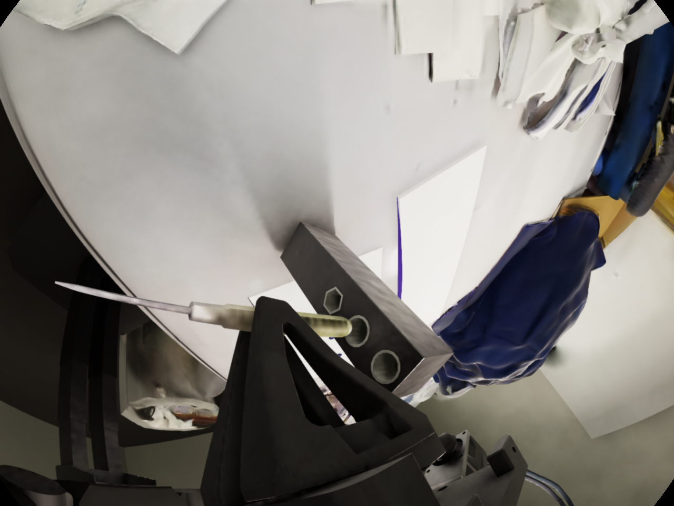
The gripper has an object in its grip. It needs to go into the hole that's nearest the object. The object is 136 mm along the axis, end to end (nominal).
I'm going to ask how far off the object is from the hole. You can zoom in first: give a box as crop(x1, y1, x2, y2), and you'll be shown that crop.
crop(280, 280, 390, 390)
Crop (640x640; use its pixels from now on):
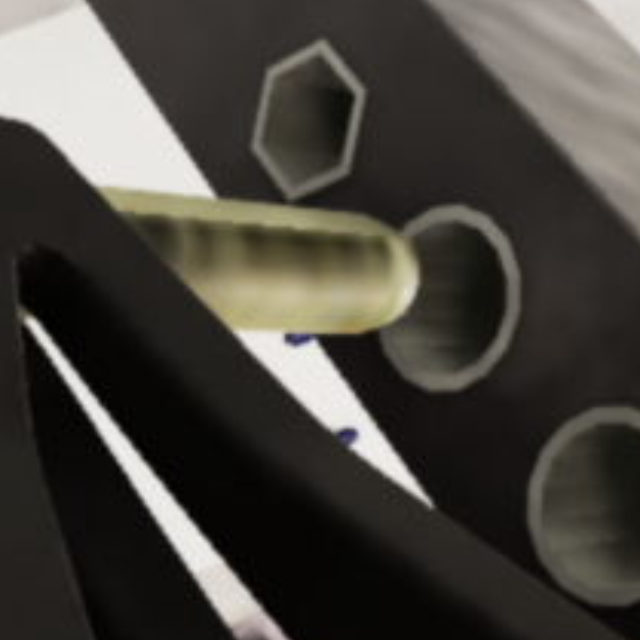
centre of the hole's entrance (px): [444, 298]
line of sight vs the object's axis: 39°
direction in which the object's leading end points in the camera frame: [0.66, 0.24, 0.71]
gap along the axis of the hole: 5.7 mm
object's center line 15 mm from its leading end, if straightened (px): [275, 268]
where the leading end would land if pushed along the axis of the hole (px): [429, 279]
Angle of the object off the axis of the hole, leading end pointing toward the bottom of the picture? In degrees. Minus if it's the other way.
0
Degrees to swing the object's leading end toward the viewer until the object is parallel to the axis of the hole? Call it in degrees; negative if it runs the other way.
3
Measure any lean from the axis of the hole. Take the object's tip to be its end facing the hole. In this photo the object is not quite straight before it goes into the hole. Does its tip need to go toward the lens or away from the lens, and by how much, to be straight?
Toward the lens, 3°
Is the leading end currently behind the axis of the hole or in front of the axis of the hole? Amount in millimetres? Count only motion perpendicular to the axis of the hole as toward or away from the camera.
2.1 mm behind
